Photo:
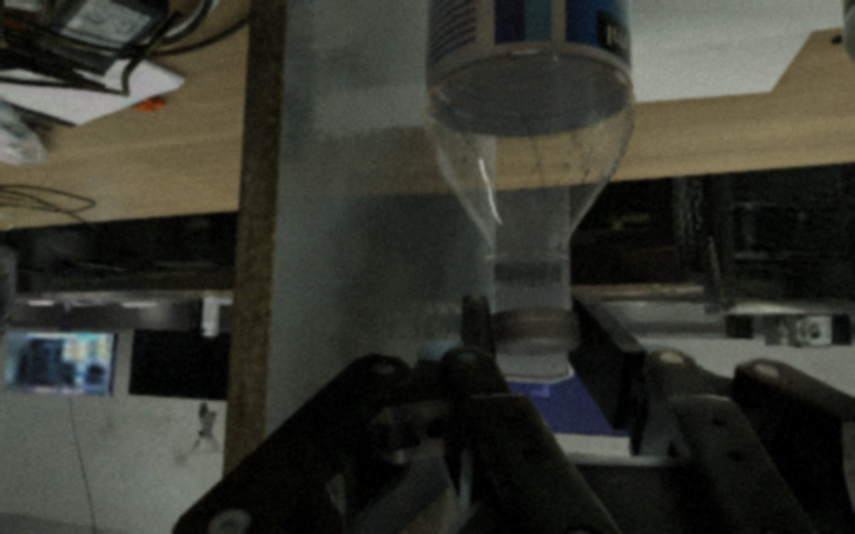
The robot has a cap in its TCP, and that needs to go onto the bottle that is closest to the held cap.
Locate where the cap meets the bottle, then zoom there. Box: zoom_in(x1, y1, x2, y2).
zoom_in(450, 210, 620, 380)
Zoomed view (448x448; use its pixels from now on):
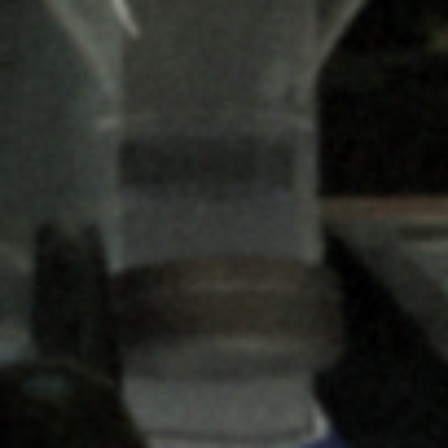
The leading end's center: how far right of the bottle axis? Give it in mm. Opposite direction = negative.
2
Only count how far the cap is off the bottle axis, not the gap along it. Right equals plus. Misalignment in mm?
2 mm
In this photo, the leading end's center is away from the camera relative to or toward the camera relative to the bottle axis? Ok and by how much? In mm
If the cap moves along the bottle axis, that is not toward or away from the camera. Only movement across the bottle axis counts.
Unclear from this view: probably between 30 mm toward and 8 mm toward. A closer look or another angle would help.
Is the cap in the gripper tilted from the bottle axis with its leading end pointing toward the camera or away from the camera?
Away
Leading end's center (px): [217, 281]
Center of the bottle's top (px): [203, 193]
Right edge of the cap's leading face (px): [340, 276]
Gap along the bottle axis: 11 mm
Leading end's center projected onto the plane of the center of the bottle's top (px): [217, 185]
